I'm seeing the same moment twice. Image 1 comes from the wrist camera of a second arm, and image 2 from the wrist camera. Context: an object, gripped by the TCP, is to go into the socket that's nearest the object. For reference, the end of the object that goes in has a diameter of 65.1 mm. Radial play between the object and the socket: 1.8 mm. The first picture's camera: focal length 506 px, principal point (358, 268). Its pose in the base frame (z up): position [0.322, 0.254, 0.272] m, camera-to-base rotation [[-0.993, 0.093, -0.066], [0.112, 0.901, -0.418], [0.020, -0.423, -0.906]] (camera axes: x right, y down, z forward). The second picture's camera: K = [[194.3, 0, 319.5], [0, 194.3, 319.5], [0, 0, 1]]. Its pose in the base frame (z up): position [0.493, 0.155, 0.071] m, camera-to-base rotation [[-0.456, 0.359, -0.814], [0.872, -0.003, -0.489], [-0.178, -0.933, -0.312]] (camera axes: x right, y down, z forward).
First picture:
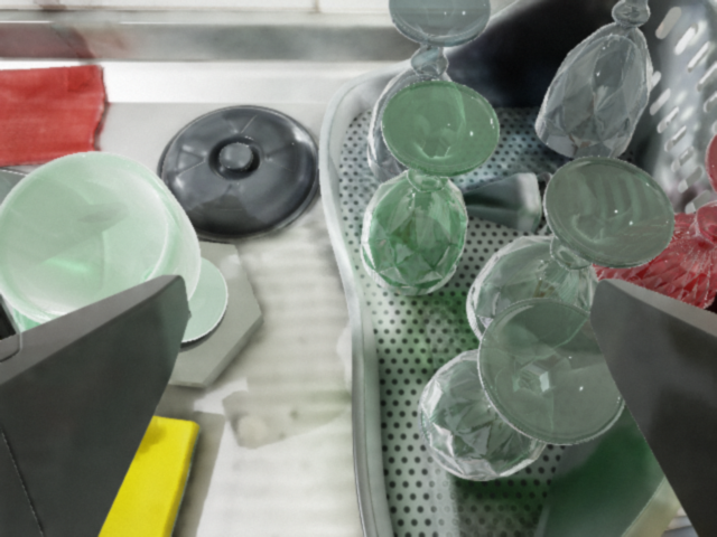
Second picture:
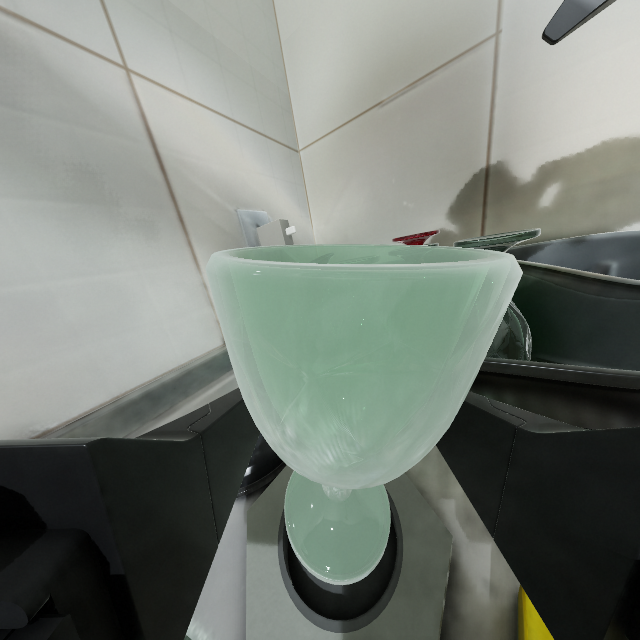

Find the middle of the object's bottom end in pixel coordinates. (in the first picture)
(183, 297)
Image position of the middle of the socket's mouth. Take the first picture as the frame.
(176, 304)
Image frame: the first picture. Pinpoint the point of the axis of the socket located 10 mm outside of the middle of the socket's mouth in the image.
(172, 300)
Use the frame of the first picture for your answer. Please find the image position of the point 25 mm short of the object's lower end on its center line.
(172, 291)
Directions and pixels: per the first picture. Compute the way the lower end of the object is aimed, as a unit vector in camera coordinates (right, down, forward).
[-0.04, 0.24, 0.97]
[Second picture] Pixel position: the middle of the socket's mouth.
(337, 521)
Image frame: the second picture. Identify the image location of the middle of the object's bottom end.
(336, 501)
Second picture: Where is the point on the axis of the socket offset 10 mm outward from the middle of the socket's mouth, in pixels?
(335, 511)
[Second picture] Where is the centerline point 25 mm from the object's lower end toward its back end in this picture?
(337, 478)
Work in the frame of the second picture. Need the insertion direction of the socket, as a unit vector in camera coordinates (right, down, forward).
[0.18, 0.93, 0.31]
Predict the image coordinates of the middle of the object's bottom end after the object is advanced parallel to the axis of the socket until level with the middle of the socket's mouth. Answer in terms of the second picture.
(337, 507)
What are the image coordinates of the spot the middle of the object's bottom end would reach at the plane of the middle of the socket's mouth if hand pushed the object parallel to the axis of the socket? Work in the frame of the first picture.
(185, 300)
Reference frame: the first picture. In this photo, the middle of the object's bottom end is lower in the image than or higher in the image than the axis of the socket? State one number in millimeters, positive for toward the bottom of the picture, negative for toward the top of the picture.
-3
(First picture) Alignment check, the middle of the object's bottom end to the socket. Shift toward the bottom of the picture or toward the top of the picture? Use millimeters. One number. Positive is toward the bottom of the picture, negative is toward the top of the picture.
3
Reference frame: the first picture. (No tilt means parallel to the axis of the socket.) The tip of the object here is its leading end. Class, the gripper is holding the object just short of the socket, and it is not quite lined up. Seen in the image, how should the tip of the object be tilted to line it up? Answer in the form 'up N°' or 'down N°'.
down 11°
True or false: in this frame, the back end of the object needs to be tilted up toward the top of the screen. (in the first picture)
True
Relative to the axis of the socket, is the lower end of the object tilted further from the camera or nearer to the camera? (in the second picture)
Further
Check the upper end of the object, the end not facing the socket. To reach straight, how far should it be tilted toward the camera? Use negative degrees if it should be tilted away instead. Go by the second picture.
-7°
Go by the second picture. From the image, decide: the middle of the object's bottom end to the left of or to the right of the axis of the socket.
Right
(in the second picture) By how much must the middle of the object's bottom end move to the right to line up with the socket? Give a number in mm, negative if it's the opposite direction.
-2
